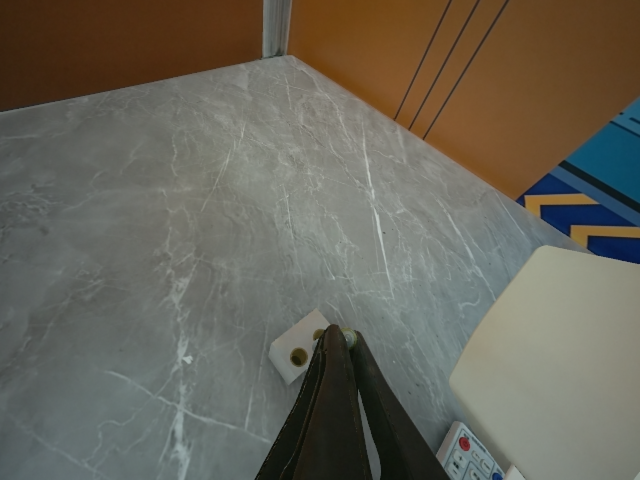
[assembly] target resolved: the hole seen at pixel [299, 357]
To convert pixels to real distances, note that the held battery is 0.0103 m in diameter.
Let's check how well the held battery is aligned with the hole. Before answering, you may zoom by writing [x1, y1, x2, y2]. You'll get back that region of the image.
[270, 300, 370, 400]
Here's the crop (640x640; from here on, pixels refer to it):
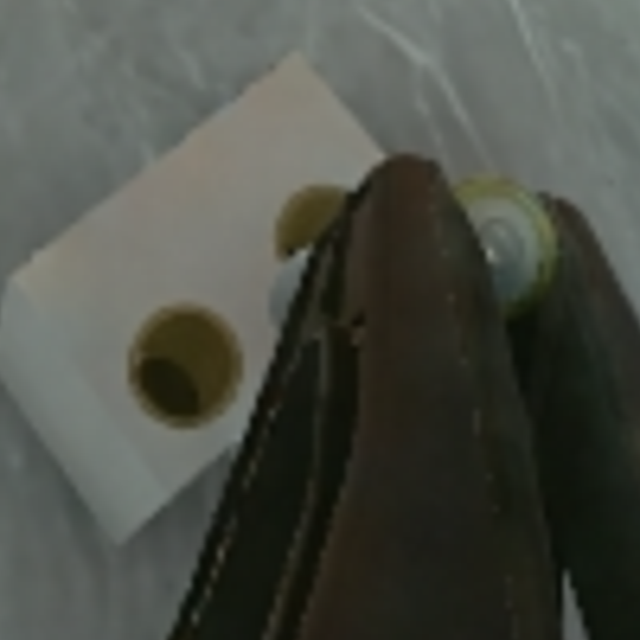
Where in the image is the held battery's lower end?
(317, 306)
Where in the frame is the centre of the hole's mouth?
(185, 365)
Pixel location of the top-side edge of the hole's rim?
(187, 313)
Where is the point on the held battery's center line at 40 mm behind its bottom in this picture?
(480, 251)
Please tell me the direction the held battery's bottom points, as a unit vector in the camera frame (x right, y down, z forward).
[-0.31, 0.46, 0.83]
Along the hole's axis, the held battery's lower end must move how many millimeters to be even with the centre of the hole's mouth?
Can't tell exactly when looking along the axis: probably 27 to 48 mm. A side view would settle it.
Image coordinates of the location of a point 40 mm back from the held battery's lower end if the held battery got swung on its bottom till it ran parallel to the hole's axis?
(425, 192)
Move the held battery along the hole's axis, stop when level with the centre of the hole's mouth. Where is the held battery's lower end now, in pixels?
(256, 371)
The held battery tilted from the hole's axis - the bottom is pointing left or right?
Left
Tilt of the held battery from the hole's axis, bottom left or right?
Left
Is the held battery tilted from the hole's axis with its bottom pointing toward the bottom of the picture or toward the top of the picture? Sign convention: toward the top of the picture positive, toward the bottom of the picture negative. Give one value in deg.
5.8
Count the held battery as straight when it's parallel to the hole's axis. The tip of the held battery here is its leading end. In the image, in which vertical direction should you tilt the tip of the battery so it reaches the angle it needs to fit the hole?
Down
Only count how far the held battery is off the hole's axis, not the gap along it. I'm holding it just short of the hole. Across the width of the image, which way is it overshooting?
To the right.
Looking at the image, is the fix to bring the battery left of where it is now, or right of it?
The fix is to bring it left.
